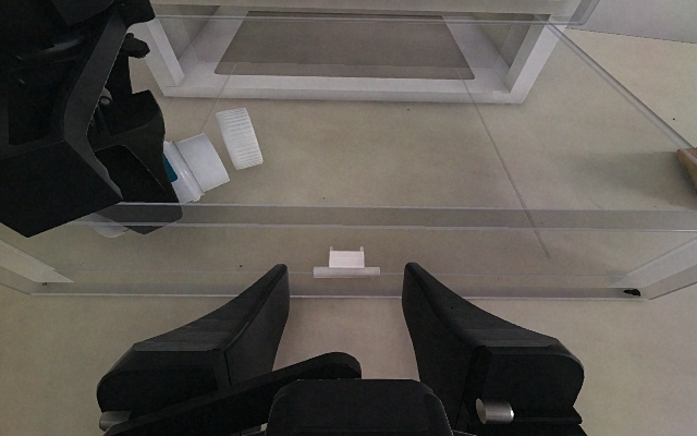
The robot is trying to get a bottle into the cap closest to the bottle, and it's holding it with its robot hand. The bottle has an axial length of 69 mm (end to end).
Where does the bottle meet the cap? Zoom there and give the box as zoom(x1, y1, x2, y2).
zoom(140, 90, 280, 230)
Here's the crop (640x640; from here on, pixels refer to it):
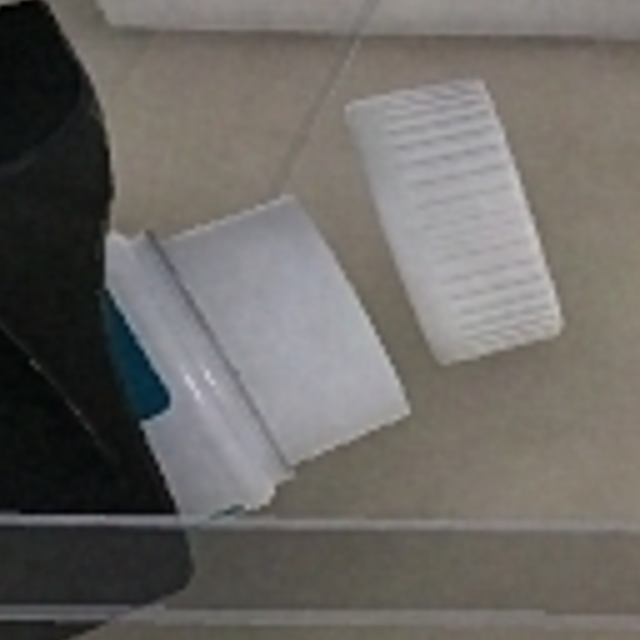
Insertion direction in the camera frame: [0.92, -0.31, 0.25]
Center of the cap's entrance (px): (395, 239)
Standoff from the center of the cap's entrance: 8.0 mm
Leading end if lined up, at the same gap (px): (335, 253)
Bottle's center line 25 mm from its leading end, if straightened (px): (150, 358)
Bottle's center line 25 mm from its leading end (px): (158, 385)
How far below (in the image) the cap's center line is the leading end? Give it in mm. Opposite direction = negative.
+7.4
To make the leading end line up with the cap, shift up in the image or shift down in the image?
Up
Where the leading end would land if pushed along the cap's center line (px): (411, 293)
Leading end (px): (350, 308)
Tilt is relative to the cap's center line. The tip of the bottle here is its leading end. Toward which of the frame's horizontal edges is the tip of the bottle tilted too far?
Toward the top edge
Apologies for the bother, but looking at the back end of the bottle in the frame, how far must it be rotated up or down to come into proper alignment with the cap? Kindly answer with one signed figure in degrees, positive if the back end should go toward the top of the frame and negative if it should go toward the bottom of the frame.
+8°
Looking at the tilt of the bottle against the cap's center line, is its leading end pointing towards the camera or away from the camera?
Away
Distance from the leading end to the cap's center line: 10.2 mm
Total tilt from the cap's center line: 13 degrees
